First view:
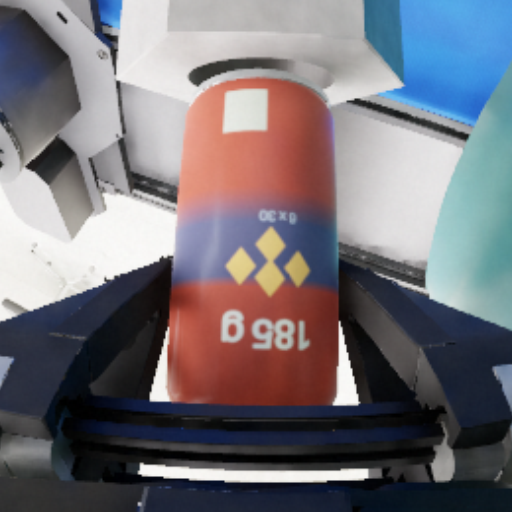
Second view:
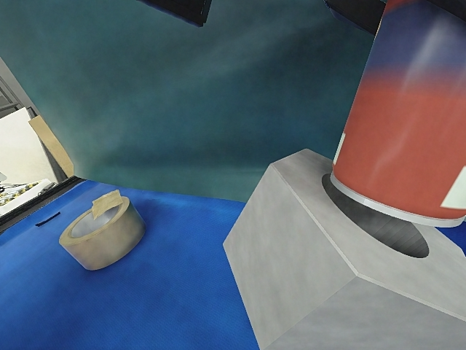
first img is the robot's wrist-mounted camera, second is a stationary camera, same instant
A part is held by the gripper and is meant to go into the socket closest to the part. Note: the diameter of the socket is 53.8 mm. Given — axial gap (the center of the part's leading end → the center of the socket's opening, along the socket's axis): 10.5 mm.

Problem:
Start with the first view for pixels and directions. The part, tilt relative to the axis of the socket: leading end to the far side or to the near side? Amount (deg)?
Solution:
far side, 17.8°
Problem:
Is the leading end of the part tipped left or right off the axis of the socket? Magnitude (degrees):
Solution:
right, 0.5°
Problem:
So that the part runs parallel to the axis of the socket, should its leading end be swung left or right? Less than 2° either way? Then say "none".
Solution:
none
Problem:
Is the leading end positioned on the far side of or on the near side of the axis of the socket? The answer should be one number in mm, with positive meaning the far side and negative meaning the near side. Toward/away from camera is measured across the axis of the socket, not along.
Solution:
0.2
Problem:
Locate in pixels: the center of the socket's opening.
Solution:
x=261, y=80
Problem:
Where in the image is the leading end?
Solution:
x=259, y=108
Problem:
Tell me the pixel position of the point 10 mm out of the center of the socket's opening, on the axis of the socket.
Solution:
x=260, y=106
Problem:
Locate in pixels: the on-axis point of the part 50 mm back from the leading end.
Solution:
x=256, y=242
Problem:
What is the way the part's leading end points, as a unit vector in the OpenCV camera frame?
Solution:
[0.03, -0.94, 0.33]
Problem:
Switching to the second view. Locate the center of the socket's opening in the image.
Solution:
x=371, y=208
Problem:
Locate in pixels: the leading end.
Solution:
x=387, y=192
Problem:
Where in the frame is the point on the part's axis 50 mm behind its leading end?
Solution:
x=443, y=74
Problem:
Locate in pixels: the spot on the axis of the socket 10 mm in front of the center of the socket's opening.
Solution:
x=386, y=193
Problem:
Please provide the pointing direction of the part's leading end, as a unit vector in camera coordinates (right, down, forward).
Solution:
[-0.14, 0.91, 0.39]
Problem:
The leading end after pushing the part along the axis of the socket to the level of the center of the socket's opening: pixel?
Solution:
x=371, y=208
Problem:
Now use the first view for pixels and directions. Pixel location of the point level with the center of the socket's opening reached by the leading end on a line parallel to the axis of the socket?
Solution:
x=260, y=80
